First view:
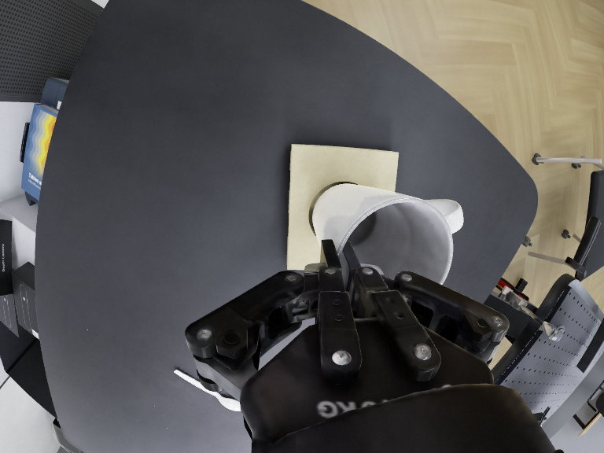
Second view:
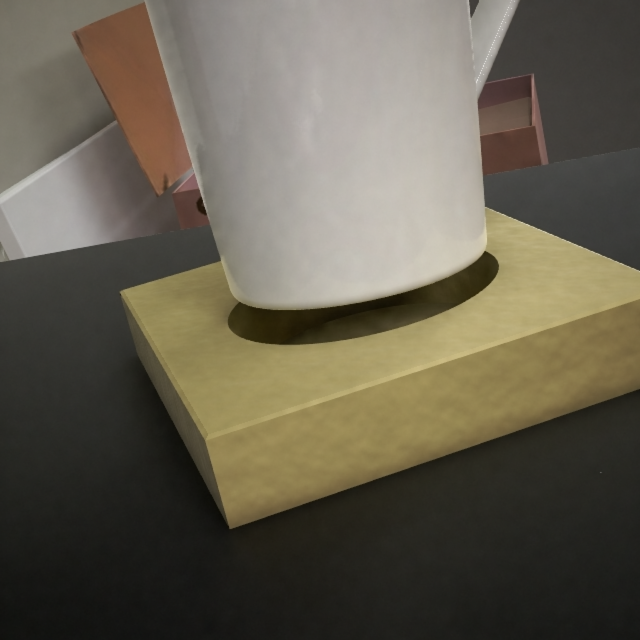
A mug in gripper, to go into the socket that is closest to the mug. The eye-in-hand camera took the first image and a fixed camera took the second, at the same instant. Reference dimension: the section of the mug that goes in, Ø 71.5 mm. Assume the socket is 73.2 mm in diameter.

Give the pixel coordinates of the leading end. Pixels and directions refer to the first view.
[344, 216]
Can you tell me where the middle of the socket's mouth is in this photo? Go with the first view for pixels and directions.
[343, 215]
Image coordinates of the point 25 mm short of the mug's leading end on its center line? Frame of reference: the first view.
[351, 222]
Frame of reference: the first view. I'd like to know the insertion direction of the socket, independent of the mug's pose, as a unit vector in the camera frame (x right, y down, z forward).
[-0.07, -0.31, 0.95]
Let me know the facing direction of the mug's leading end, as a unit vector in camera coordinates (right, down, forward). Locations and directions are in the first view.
[-0.11, -0.27, 0.96]
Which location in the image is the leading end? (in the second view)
[359, 269]
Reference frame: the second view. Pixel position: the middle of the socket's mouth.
[361, 290]
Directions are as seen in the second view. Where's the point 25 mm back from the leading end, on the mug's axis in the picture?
[341, 177]
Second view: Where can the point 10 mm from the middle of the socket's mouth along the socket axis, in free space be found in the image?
[354, 254]
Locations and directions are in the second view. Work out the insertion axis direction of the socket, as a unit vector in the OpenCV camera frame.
[0.22, 0.92, 0.32]
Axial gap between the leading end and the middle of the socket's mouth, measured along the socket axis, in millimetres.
5.4 mm
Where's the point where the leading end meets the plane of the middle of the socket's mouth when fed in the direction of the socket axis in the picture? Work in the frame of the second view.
[363, 288]
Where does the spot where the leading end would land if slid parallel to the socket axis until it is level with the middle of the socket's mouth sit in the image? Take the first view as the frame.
[343, 214]
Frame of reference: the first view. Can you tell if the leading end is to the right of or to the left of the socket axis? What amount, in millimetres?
0.7 mm right
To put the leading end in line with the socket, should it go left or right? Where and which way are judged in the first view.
left
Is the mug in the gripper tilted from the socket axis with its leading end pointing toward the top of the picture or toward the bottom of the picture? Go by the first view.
down
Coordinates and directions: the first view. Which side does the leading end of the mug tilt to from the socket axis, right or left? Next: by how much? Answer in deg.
2° left
